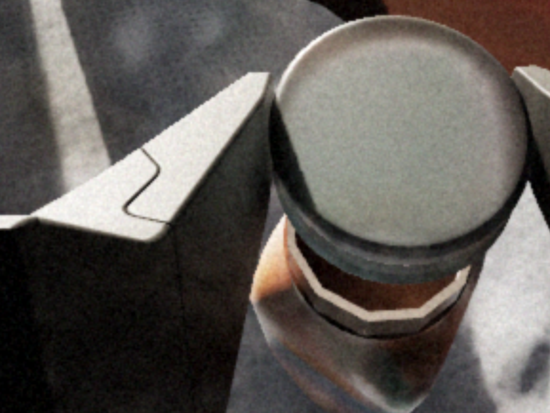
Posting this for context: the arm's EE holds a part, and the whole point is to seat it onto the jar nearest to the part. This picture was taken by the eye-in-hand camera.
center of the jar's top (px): (382, 215)
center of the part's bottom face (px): (394, 153)
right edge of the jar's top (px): (479, 240)
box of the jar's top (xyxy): [286, 129, 478, 321]
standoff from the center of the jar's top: 14.8 mm
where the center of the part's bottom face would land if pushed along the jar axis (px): (386, 191)

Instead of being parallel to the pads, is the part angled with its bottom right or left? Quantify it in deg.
1° left

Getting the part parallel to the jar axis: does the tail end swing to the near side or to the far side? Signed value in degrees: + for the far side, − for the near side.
3

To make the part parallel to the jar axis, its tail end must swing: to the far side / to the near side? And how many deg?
3° to the far side

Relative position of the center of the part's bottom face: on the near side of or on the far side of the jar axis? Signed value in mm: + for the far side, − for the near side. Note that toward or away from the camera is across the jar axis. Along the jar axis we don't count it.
4.6

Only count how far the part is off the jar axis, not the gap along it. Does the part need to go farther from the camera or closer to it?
Closer to the camera, by 4.6 mm.
